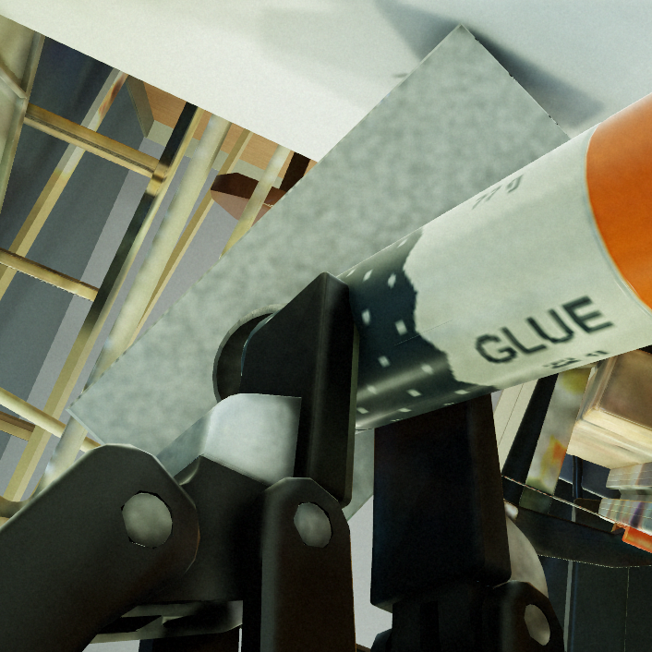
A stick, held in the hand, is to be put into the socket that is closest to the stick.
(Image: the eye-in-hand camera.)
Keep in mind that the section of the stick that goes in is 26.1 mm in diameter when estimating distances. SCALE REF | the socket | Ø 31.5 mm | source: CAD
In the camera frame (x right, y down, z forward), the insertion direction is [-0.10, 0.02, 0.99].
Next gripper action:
Tilt the stick's back end 29° left and 15° down in the image, pivoting on its leading end. Then slide it straight in.
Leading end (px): [299, 378]
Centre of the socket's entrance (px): [287, 377]
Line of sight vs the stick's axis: 37°
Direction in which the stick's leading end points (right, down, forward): [-0.57, 0.28, 0.78]
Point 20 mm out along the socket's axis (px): [293, 377]
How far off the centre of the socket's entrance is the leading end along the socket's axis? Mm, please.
Can't tell exactly when looking along the axis: probably 10 to 27 mm. A look from the side would settle it.
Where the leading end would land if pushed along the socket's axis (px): [293, 377]
